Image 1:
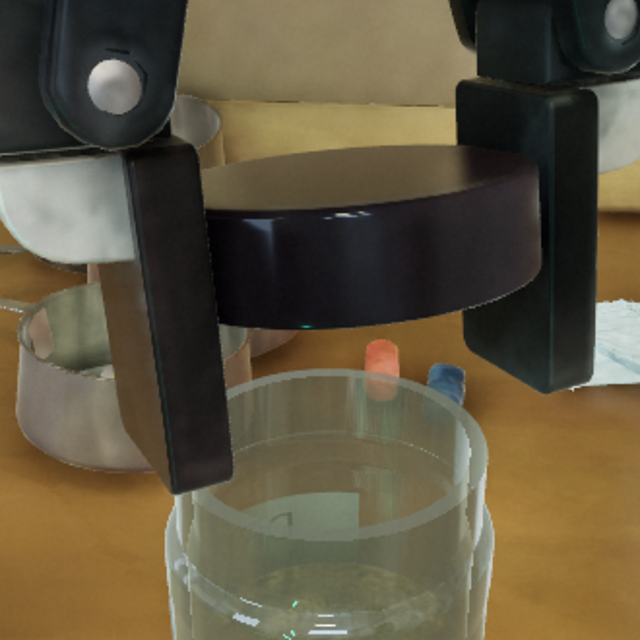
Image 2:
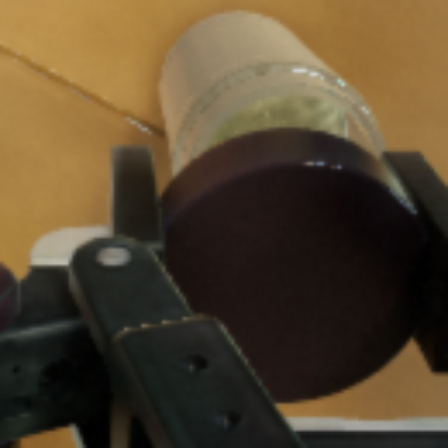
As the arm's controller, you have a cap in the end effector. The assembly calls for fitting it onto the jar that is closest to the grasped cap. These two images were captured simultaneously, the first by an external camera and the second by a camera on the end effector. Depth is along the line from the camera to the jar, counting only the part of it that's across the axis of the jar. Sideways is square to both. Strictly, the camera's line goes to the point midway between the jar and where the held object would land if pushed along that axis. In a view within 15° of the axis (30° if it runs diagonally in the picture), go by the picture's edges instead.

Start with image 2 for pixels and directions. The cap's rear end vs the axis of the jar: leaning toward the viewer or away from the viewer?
away
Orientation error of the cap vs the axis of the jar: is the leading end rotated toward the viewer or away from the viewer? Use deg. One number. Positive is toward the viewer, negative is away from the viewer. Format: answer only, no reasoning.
10
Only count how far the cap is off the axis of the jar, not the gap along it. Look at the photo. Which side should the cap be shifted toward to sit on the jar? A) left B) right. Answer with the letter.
B
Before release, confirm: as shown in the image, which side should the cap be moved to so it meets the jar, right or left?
Right
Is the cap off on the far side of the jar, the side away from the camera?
Yes
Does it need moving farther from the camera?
No.
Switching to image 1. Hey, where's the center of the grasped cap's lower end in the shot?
[354, 273]
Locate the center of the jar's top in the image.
[330, 443]
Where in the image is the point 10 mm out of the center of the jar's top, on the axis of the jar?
[330, 371]
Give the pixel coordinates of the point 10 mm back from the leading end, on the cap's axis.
[347, 190]
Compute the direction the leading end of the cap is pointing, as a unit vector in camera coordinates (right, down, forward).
[0.07, 0.94, 0.33]
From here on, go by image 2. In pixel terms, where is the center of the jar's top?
[289, 185]
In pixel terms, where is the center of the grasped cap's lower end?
[278, 248]
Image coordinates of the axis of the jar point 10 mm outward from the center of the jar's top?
[299, 203]
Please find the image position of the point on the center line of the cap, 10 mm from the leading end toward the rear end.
[289, 283]
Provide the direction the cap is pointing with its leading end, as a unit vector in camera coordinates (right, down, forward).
[-0.03, -0.37, 0.93]
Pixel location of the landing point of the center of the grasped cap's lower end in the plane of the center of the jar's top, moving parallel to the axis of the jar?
[260, 206]
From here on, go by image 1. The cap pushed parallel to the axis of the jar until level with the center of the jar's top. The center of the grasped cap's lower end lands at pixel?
[353, 417]
